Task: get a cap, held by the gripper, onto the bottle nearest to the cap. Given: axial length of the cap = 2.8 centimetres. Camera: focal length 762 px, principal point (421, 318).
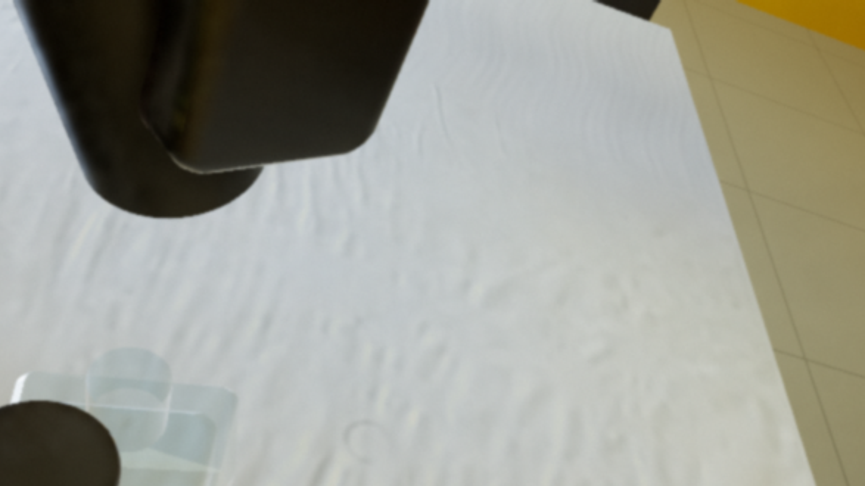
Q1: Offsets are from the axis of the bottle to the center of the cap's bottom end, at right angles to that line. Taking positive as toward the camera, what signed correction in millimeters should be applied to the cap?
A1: -3.8 mm
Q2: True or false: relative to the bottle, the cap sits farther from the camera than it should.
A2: False
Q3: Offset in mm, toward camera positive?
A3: 3.8 mm
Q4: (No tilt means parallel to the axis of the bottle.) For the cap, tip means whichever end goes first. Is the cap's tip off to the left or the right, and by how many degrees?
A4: The right, 14°
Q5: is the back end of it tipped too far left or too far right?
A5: left
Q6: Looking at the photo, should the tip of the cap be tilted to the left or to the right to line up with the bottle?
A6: To the left.
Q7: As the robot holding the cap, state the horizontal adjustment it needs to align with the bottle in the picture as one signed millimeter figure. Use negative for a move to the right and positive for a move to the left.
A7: +2.9 mm
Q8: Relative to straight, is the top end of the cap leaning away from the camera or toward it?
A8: It leans 8 degrees toward the camera.
